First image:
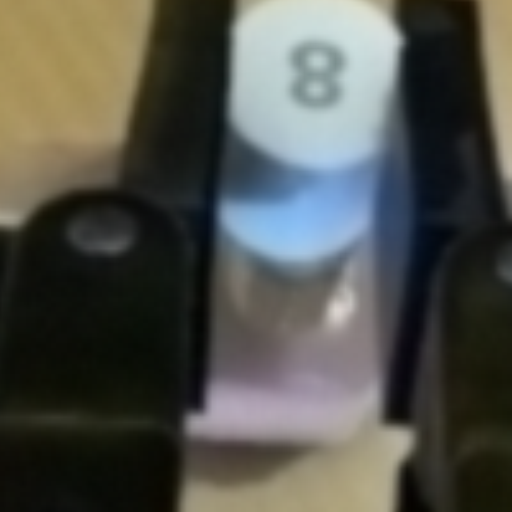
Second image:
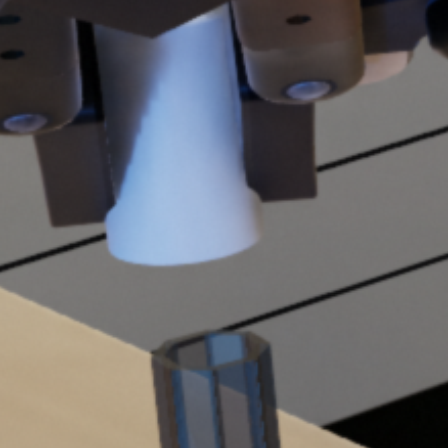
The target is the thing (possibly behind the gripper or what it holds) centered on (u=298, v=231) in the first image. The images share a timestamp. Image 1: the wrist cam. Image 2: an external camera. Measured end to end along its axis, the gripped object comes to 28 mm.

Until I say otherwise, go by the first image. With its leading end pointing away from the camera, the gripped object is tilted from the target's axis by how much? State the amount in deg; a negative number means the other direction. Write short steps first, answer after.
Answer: Leading end at (295,177)
20 mm back along its center line: (309,106)
If it were straight, that would be at (310,111)
The difference has a component of 4.4 px away from the camera
At about 10.5 px/mm, that's 4.4 / 10.5 = 0.4 mm
Its back end leans asin(0.4 / 20) = 1° that way, so its leading end points towards the camera
Answer: -1
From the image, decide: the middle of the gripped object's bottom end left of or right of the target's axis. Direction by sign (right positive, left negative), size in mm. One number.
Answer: -1.7
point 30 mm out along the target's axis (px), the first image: (321,144)
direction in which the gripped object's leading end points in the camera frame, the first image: [-0.10, 0.33, 0.94]
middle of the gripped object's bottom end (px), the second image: (186,240)
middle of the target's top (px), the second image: (210,349)
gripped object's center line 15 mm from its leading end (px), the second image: (171,112)
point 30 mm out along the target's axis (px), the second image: (183,97)
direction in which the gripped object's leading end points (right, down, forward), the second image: [0.11, 0.94, 0.32]
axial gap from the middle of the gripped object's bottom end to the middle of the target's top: 12.6 mm
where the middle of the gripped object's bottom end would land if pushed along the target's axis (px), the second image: (198,344)
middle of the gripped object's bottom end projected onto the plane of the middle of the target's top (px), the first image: (287,211)
